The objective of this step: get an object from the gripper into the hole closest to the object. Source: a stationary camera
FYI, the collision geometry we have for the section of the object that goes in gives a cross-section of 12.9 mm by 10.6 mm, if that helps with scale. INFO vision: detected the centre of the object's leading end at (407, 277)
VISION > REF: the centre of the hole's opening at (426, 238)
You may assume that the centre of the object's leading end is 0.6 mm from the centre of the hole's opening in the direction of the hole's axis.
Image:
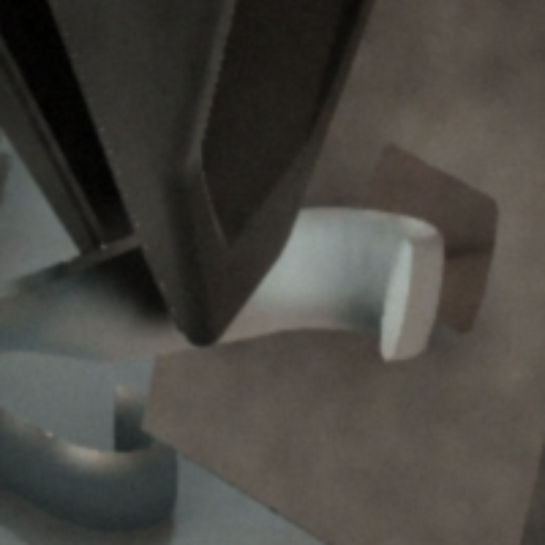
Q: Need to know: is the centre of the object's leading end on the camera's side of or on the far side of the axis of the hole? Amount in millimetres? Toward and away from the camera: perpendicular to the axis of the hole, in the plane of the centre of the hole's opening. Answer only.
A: 2.5 mm to the far side
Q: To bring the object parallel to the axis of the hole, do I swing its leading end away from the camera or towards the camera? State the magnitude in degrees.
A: 13.5° towards
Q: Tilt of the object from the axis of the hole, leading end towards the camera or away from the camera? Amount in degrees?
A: 13.5° away
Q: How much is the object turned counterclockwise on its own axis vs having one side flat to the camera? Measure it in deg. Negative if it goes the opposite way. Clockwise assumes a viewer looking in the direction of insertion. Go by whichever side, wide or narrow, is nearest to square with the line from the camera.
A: -21.8
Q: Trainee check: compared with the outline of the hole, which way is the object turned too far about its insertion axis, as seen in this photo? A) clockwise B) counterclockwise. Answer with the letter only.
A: B
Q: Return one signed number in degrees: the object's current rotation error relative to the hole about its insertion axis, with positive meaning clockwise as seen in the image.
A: -8.1
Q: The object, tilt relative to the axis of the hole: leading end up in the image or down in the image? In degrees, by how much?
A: 1.4° down
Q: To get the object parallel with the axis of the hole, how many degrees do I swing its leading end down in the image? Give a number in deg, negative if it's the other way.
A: -1.4
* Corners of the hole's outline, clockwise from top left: (379, 136), (504, 204), (473, 341), (350, 271)
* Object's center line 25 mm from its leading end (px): (252, 301)
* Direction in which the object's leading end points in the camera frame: [0.53, -0.11, 0.84]
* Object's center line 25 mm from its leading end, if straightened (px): (199, 320)
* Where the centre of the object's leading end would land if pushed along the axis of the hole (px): (412, 276)
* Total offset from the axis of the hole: 3.8 mm
